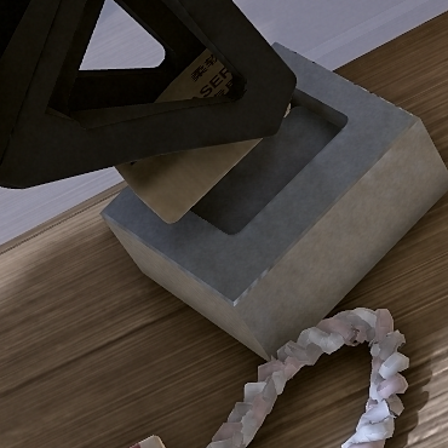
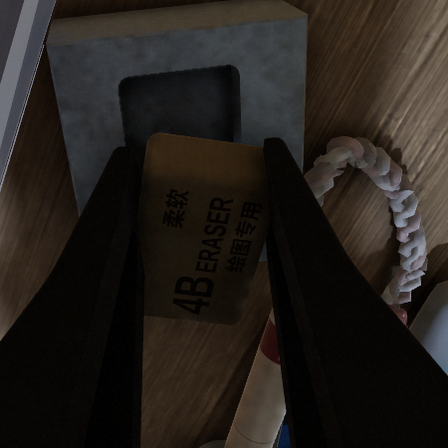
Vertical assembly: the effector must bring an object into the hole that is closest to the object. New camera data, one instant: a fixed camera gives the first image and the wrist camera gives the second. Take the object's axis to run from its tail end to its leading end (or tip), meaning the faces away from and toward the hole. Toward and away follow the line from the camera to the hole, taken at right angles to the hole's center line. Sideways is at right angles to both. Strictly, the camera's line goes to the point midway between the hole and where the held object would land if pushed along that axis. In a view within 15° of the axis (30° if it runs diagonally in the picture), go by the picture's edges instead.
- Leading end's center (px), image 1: (214, 147)
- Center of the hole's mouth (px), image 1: (258, 157)
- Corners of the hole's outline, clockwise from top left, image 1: (167, 195), (283, 80), (352, 118), (233, 238)
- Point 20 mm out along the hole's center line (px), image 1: (224, 101)
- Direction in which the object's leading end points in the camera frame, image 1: [0.58, 0.58, 0.58]
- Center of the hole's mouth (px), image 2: (185, 157)
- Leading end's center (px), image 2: (196, 213)
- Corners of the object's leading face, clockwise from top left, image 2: (149, 128), (275, 145), (235, 283), (131, 270)
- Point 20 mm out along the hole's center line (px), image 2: (201, 200)
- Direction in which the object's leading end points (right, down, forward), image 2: [0.02, -0.59, 0.80]
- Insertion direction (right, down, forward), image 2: [-0.15, -0.47, 0.87]
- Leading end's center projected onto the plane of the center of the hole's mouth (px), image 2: (188, 187)
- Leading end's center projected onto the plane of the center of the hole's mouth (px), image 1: (235, 180)
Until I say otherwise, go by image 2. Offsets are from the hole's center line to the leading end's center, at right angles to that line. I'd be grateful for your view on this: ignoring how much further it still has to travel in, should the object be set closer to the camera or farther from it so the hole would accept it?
closer
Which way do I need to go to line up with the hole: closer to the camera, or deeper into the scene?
Closer to the camera.
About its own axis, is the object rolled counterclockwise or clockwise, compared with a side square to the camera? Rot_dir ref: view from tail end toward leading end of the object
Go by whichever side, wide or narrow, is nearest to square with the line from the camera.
Clockwise
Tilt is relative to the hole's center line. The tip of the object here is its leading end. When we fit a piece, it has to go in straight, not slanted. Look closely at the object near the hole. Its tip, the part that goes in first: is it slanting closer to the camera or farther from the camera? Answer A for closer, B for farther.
A
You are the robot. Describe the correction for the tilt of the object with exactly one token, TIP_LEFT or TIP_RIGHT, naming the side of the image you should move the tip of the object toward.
TIP_LEFT
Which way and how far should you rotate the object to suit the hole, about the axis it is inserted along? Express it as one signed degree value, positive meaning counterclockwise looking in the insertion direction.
+12°
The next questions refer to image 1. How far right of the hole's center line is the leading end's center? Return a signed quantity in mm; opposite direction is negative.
-7.4
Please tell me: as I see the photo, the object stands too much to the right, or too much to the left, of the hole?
Too much to the left
